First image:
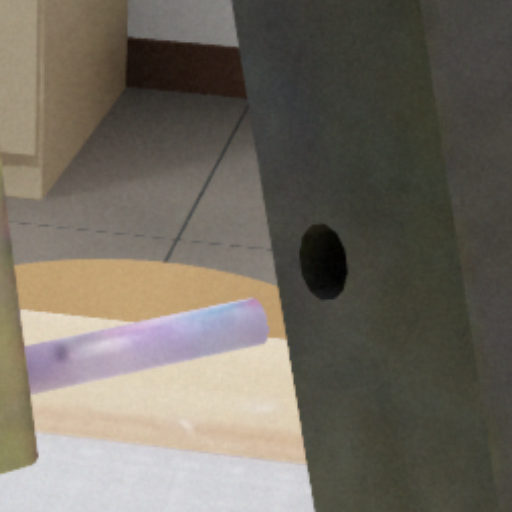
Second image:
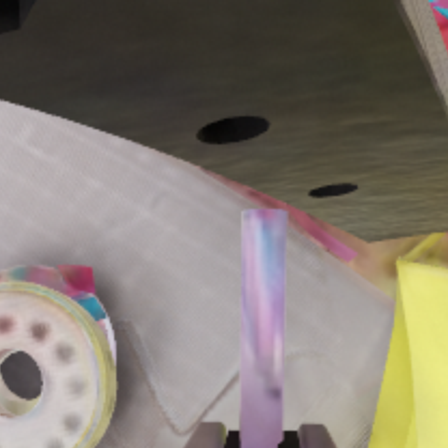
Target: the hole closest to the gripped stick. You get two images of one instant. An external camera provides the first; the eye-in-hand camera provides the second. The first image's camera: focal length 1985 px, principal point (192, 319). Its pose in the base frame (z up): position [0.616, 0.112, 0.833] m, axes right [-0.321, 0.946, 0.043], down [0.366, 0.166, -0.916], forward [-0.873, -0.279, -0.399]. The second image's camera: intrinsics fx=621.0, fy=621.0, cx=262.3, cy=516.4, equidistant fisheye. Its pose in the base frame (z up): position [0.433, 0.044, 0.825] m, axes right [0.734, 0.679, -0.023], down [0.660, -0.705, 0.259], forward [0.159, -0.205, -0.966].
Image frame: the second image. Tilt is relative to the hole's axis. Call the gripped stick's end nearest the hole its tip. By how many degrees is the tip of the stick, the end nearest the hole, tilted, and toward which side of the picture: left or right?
9° to the right
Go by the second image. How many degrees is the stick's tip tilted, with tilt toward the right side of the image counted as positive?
9°
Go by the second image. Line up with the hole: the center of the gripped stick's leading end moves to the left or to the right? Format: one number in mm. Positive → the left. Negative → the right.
2
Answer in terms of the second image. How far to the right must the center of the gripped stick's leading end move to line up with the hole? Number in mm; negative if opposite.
-2
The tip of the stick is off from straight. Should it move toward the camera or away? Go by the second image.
away
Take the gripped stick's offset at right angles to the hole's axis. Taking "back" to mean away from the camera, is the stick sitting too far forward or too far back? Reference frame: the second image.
too far back
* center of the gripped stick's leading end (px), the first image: (258, 321)
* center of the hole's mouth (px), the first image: (323, 262)
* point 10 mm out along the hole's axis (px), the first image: (250, 277)
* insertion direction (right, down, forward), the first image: [0.85, -0.18, 0.50]
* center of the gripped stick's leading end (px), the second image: (264, 210)
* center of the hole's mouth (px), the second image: (233, 130)
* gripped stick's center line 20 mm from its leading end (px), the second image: (262, 360)
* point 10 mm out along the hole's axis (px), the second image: (244, 203)
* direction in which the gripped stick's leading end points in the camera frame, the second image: [0.01, -0.94, -0.34]
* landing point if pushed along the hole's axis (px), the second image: (253, 139)
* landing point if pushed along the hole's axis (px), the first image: (332, 305)
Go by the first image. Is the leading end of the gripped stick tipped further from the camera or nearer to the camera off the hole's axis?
nearer
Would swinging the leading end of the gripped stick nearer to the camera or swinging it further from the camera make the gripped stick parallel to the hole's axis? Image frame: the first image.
further
